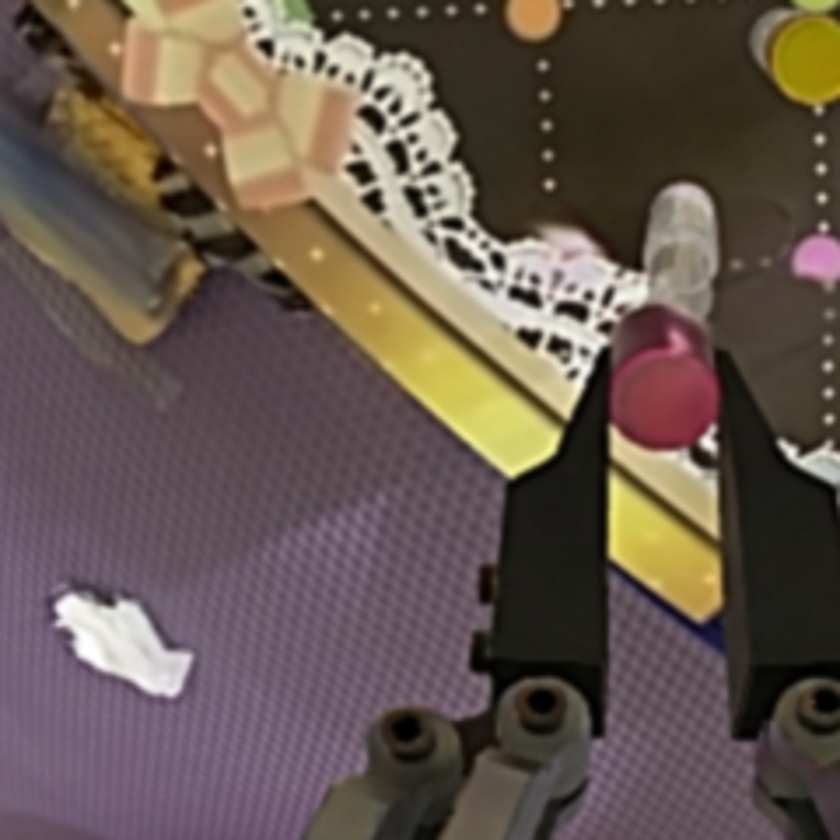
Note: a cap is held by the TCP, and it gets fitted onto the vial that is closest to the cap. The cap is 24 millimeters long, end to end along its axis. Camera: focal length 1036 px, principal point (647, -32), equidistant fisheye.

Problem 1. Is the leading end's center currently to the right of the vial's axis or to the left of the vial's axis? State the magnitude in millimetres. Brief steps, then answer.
Leading end at (657, 350), vial at (679, 297)
Gap along the axis ≈ 29.6 mm
Pushed straight on, it lands at (662, 299)
Its miss has a component of 17.2 px to the left
Scale that way ≈ 5.21 px/mm
Offset = 17.2 / 5.21 = 3.3 mm
Final answer: Left, 3.3 mm

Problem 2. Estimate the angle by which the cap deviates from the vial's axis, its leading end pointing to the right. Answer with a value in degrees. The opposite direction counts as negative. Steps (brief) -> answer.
Leading end at (657, 350)
20 mm back along its center line: (663, 394)
If it were straight, that would be at (653, 395)
The difference has a component of 9.8 px to the right
At about 6.85 px/mm, that's 9.8 / 6.85 = 1.4 mm
Its back end leans asin(1.4 / 20) = 4° that way, so its leading end points to the left
Final answer: -4

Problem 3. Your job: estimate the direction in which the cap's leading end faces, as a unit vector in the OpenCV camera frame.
[-0.03, 0.03, 1.00]
